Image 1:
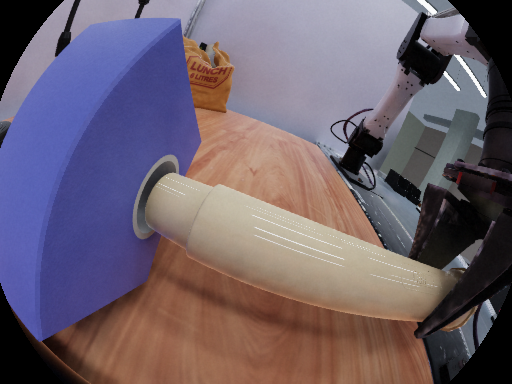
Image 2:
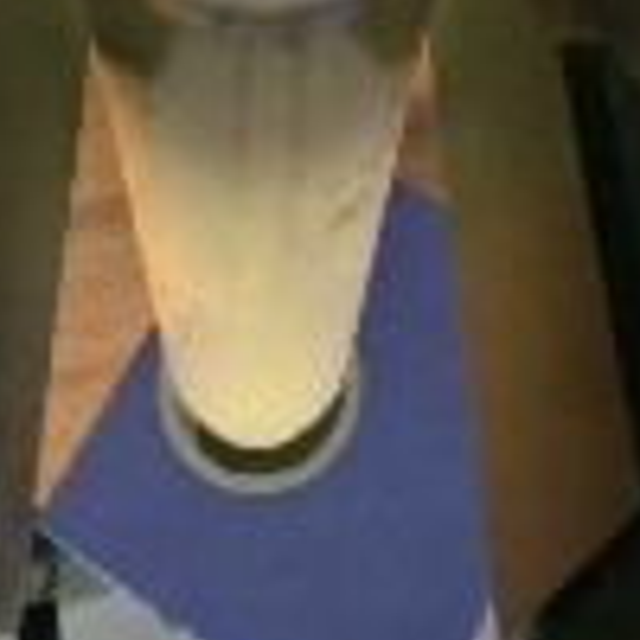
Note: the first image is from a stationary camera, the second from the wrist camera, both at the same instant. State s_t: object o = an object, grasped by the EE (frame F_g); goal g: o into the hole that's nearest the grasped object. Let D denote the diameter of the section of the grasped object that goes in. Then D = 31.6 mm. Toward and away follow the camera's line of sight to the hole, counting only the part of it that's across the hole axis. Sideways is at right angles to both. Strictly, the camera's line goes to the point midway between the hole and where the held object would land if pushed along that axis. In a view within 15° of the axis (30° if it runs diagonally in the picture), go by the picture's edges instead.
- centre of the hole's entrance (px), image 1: (158,197)
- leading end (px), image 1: (162,200)
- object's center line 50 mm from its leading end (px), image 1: (273,249)
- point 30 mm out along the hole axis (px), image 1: (224,224)
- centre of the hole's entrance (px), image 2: (259,379)
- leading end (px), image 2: (257,374)
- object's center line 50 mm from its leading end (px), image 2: (257,290)
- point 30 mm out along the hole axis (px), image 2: (240,333)
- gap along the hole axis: 1.8 mm
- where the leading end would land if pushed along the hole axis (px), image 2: (258,377)
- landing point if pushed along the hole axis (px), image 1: (158,198)

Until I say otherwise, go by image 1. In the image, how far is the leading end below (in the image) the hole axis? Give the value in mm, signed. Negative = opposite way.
0.3

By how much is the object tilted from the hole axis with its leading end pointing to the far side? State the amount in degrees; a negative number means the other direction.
5
